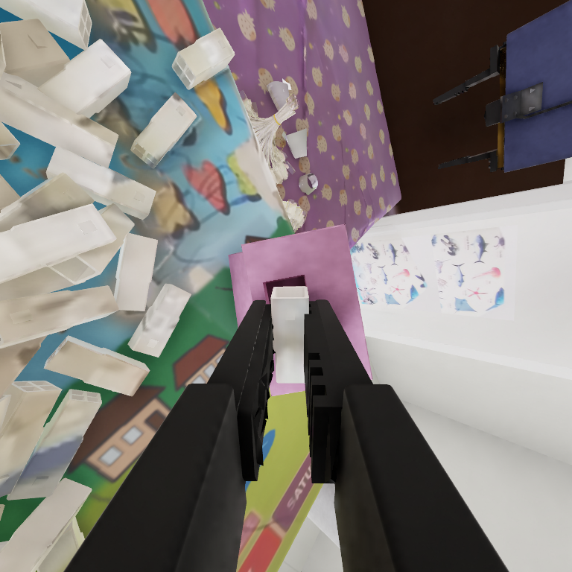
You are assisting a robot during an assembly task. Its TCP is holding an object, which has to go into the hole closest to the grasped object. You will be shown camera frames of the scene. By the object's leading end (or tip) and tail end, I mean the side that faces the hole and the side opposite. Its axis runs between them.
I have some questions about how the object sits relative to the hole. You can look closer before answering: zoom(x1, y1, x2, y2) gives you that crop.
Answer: zoom(220, 230, 400, 410)
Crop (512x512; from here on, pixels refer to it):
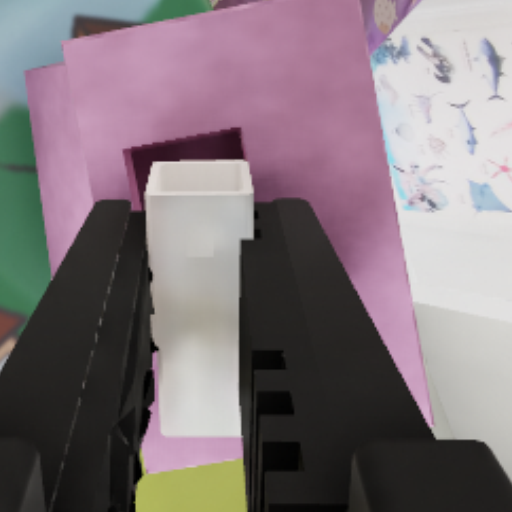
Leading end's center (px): (202, 276)
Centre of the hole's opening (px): (206, 268)
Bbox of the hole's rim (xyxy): [122, 126, 289, 406]
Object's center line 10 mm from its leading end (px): (201, 327)
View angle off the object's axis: 28 degrees
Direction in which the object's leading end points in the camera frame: [0.03, -0.31, 0.95]
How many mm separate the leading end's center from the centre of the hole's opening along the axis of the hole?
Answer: Can't tell exactly when looking along the axis: about 0 to 9 mm. A look from the side would settle it.
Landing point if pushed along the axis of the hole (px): (202, 268)
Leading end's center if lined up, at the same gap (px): (205, 275)
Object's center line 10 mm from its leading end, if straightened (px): (200, 301)
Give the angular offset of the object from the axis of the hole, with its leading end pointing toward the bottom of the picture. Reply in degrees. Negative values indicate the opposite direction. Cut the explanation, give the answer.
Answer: -15
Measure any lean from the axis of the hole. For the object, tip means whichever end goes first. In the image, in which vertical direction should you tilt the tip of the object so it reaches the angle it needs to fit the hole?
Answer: Down
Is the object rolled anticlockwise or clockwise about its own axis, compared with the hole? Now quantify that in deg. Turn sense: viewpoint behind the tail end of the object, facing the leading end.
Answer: Clockwise, 10 degrees
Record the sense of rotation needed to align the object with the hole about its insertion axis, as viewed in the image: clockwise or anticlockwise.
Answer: anticlockwise
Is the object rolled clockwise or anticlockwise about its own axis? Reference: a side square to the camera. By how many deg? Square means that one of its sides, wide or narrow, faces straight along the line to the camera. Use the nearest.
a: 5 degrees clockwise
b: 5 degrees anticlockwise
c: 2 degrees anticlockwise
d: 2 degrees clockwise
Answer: c
